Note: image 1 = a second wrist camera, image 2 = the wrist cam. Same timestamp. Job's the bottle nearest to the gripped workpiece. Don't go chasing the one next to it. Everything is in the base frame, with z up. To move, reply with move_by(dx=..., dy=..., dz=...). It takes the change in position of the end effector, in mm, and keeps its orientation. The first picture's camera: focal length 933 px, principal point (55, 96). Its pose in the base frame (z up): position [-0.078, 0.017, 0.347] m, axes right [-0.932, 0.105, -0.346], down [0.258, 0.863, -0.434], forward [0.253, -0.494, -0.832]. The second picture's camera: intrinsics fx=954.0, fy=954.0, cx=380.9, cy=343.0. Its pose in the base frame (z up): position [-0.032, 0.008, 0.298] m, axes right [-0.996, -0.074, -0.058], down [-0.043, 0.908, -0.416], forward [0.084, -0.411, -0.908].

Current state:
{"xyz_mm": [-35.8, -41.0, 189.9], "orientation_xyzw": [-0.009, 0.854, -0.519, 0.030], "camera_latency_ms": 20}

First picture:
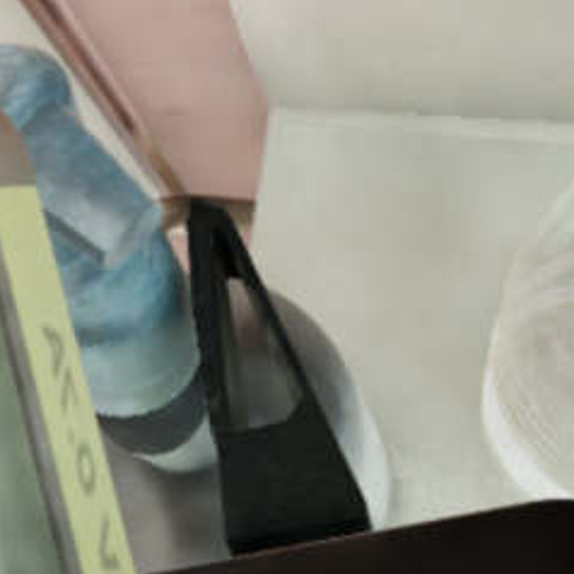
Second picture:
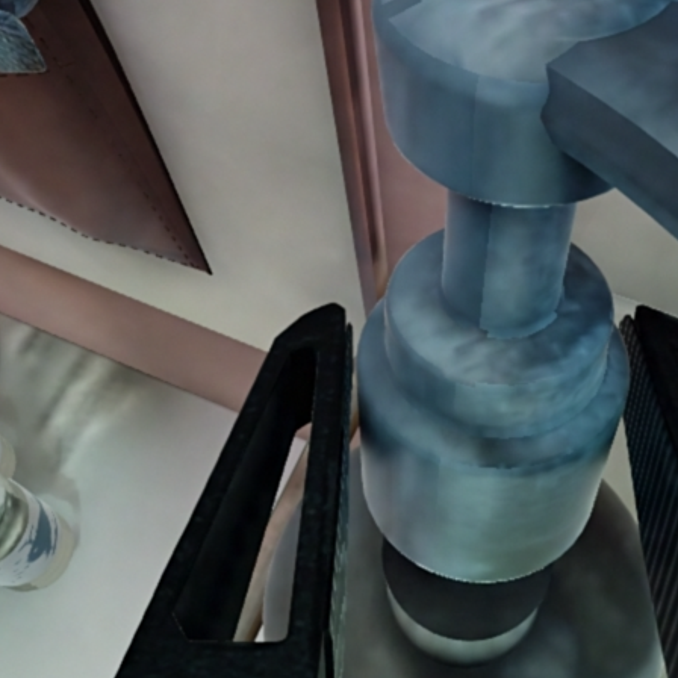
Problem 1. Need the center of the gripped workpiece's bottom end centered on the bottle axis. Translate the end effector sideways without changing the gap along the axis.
move_by(dx=0.7, dy=7.0, dz=0.0)

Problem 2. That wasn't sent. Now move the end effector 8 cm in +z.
move_by(dx=0.0, dy=0.0, dz=80.0)
